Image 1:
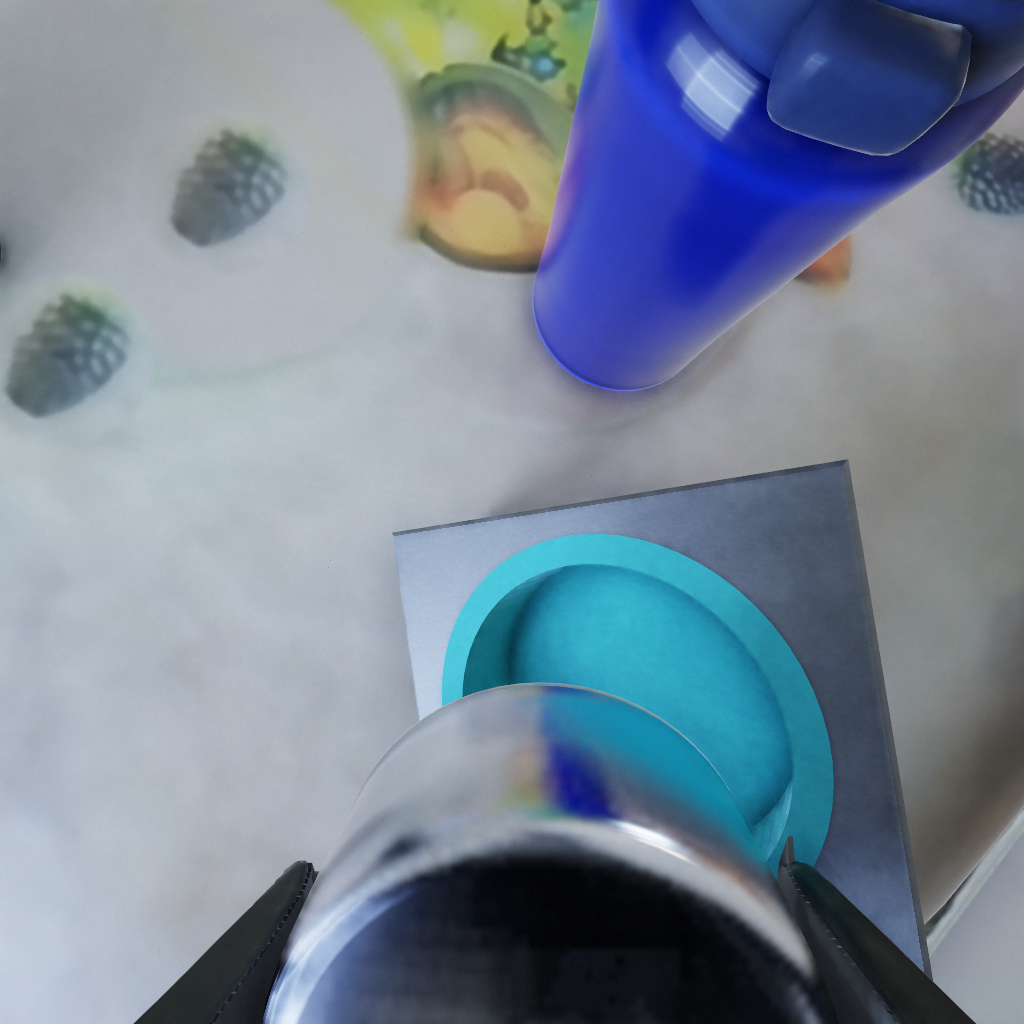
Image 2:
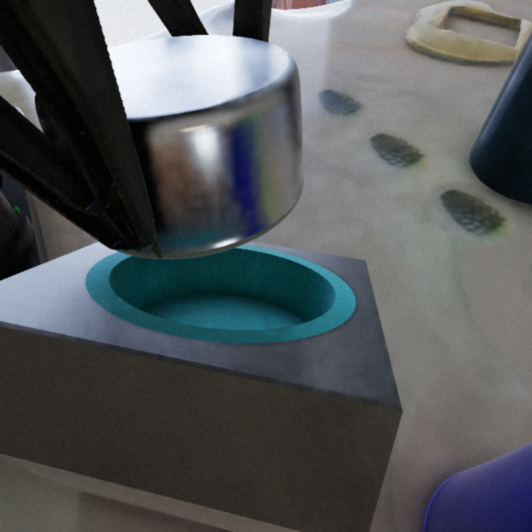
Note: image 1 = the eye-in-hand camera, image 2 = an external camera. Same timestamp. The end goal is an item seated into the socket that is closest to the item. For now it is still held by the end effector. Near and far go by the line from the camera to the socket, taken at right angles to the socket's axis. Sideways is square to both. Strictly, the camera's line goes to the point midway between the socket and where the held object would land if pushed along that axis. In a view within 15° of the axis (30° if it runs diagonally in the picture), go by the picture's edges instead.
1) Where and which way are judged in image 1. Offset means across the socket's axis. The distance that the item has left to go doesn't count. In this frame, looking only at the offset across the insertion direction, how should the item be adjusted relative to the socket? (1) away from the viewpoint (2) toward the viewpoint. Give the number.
2
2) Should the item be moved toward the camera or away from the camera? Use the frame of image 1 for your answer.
toward the camera
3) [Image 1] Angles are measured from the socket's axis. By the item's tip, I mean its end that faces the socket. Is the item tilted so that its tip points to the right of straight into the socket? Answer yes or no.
no
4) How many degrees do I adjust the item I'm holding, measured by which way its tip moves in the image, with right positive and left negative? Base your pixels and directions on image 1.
23°
